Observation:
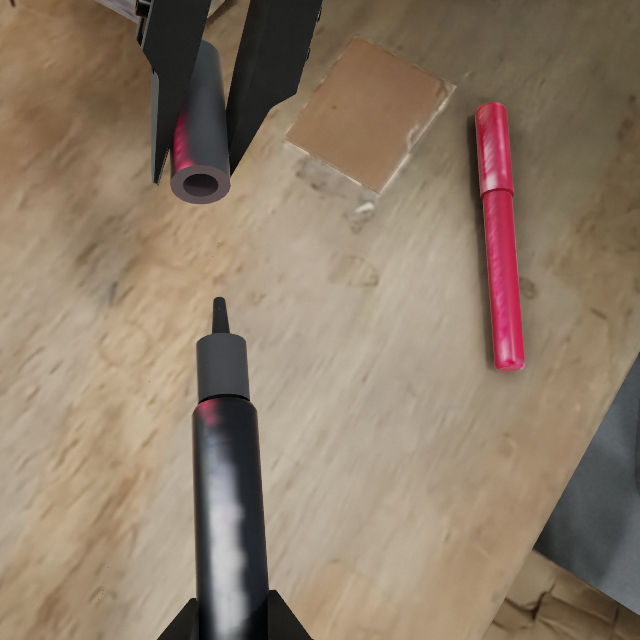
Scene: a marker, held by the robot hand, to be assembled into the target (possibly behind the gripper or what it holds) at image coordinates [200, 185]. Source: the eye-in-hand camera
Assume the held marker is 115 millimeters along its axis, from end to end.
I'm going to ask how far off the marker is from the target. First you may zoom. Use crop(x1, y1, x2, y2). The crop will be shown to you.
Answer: crop(30, 110, 340, 420)
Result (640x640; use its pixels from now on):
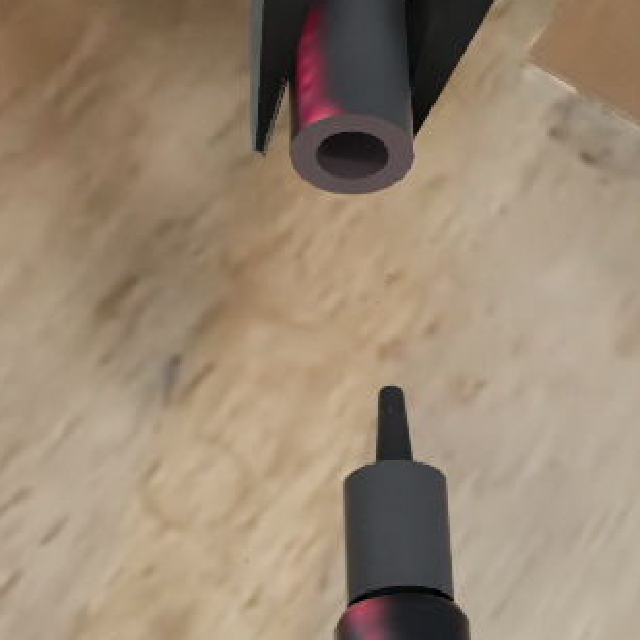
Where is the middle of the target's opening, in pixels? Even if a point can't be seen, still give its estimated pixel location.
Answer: (352, 155)
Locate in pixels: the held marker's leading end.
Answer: (390, 390)
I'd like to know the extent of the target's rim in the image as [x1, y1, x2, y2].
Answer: [315, 131, 388, 178]
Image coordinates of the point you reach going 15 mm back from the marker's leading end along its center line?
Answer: (395, 505)
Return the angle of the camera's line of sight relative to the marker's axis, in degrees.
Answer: 59
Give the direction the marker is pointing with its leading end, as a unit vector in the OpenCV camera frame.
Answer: [-0.11, -0.87, 0.48]
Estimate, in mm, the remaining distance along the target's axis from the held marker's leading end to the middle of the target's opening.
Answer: 33 mm
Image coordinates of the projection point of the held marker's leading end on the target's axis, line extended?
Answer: (362, 376)
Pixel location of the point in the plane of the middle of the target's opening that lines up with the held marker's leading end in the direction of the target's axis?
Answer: (378, 172)
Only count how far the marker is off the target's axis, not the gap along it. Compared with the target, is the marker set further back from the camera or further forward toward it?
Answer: Further back
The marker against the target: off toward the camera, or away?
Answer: away
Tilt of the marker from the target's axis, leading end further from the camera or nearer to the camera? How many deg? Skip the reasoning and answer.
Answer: 1 degree nearer
